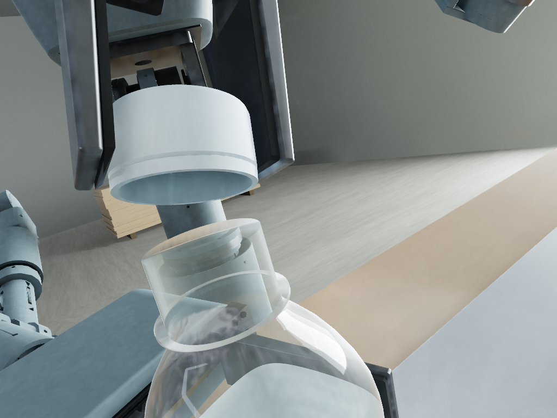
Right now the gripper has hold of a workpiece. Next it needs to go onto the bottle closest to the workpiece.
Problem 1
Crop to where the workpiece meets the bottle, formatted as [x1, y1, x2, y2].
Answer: [60, 50, 330, 320]
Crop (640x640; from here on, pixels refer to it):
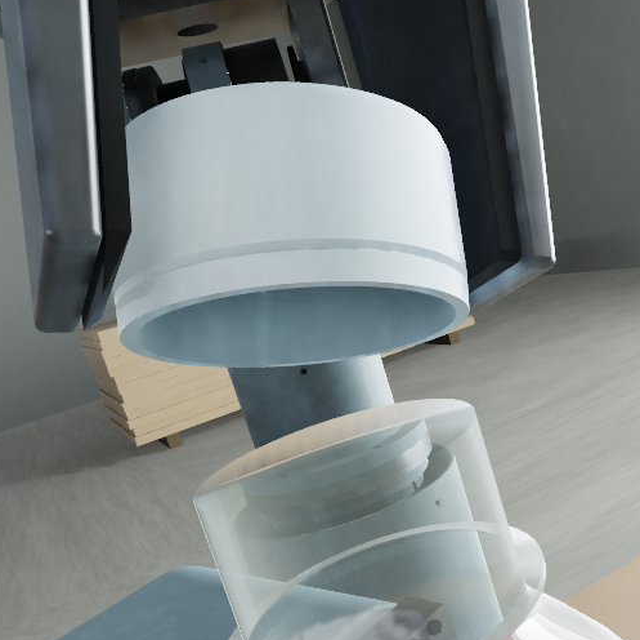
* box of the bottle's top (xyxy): [196, 398, 475, 513]
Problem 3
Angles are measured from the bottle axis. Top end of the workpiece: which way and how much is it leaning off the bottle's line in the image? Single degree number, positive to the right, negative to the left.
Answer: 12°
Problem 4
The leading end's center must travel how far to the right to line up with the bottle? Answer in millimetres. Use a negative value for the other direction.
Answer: -0.4
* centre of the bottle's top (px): x=338, y=448
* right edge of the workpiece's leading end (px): x=469, y=316
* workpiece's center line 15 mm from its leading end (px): x=291, y=204
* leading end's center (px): x=304, y=331
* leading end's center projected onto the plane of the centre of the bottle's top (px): x=341, y=447
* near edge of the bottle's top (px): x=350, y=489
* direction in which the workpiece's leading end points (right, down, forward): [0.14, 0.98, -0.16]
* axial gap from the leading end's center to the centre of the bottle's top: 14.1 mm
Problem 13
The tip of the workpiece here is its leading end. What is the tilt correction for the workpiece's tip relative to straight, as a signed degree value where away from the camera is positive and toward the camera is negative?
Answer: +20°
